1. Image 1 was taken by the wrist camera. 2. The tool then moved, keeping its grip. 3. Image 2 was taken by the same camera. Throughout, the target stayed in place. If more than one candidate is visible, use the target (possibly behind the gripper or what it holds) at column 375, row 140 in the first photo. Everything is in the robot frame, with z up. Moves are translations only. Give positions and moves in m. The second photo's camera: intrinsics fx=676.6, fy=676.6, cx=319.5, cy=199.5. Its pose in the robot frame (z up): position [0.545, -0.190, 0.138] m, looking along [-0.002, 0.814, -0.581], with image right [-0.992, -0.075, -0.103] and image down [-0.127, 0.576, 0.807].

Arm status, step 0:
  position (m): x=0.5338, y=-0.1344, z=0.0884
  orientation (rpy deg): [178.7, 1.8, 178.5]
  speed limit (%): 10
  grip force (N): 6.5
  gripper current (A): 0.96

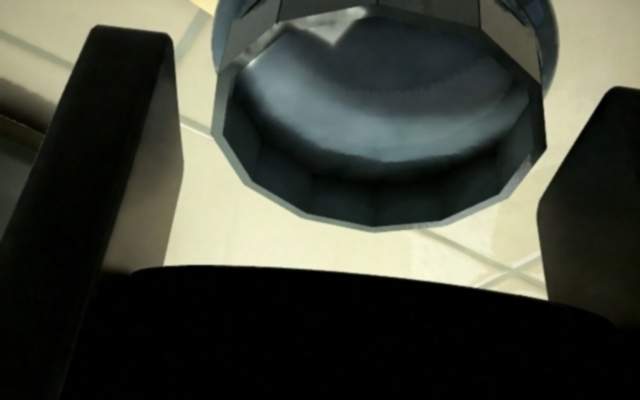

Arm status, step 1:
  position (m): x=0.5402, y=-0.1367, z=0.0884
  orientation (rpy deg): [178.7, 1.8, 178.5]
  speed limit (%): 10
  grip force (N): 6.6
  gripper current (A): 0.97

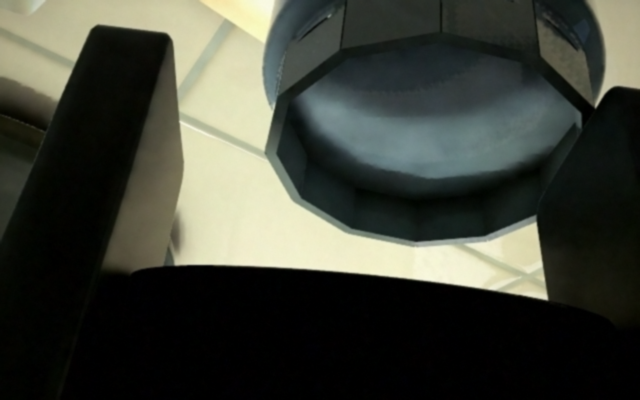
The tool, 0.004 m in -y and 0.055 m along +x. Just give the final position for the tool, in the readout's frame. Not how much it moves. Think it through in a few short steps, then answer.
Now at x=0.5402, y=-0.1367, z=0.0884
Move by x=0.0550, y=-0.0040, z=0.0000
x: 0.5402 + 0.0550 = 0.5952
y: -0.1367 - 0.0040 = -0.1407
z: 0.0884 + 0.0000 = 0.0884
Answer: x=0.5952, y=-0.1407, z=0.0884
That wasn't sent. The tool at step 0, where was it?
x=0.5338, y=-0.1344, z=0.0884
